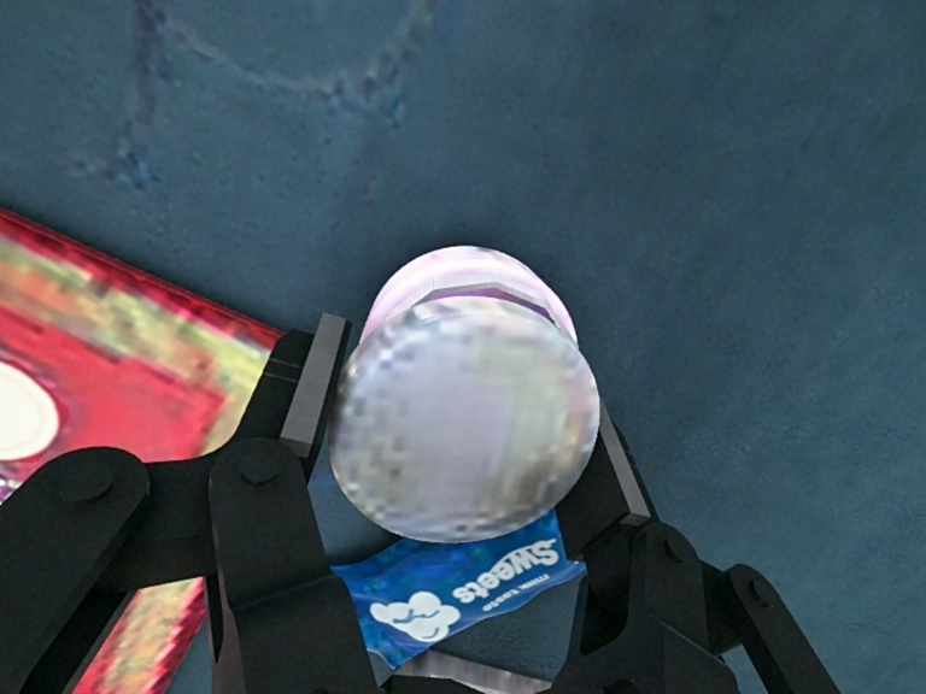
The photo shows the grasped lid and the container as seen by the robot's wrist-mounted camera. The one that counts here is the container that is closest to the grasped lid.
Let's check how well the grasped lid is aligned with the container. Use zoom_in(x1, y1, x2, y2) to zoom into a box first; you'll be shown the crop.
zoom_in(190, 160, 610, 580)
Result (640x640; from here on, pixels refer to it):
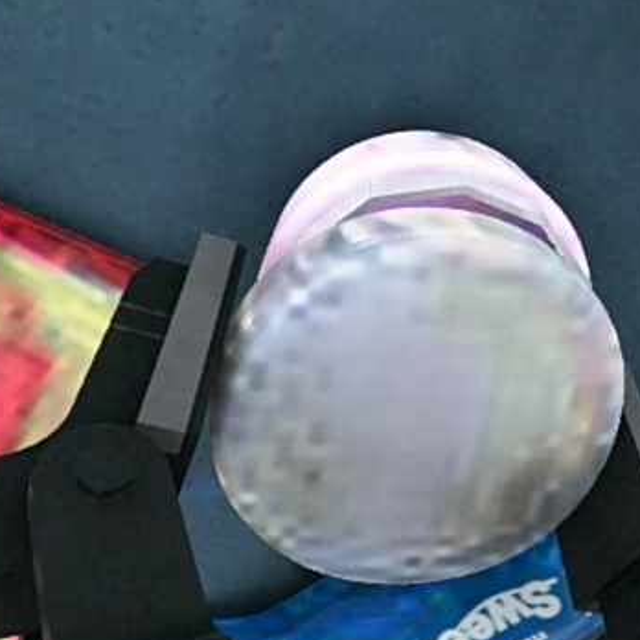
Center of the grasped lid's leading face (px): (415, 393)
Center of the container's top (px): (435, 344)
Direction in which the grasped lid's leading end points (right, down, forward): [-0.15, -0.40, 0.90]
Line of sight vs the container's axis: 31°
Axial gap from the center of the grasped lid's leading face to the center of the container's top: 9.4 mm
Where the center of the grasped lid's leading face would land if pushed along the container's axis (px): (410, 361)
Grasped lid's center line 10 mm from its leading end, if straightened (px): (421, 433)
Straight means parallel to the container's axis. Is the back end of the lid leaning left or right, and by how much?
Right, 4°
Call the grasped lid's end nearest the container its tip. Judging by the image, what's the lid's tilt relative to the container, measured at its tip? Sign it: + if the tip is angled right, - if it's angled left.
-4°
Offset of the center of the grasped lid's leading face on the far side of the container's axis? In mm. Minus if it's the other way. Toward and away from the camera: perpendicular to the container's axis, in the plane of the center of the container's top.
+2.4
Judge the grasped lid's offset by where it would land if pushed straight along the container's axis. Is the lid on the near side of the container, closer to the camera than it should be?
No
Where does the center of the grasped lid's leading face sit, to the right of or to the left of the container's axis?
Left
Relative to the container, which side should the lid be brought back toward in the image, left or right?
Right
